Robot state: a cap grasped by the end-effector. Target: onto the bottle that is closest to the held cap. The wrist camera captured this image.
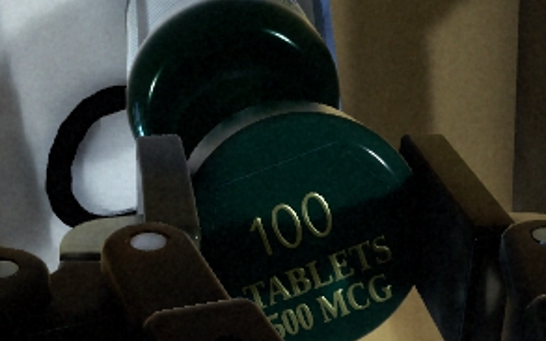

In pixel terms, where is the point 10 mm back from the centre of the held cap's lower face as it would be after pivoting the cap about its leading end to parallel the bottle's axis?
x=295, y=238

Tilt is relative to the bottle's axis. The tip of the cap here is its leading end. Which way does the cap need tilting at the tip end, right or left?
Right

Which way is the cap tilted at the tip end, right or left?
Left

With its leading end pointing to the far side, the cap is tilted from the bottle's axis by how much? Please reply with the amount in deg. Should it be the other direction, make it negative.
12

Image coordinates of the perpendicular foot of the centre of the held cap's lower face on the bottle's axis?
x=271, y=231

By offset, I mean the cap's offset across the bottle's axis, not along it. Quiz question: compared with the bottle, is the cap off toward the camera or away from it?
Toward it

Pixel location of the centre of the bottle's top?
x=246, y=145

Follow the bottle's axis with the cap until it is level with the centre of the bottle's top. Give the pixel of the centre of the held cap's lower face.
x=258, y=128

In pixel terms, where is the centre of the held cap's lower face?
x=286, y=211

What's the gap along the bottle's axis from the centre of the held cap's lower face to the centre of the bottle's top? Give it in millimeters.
39.0 mm
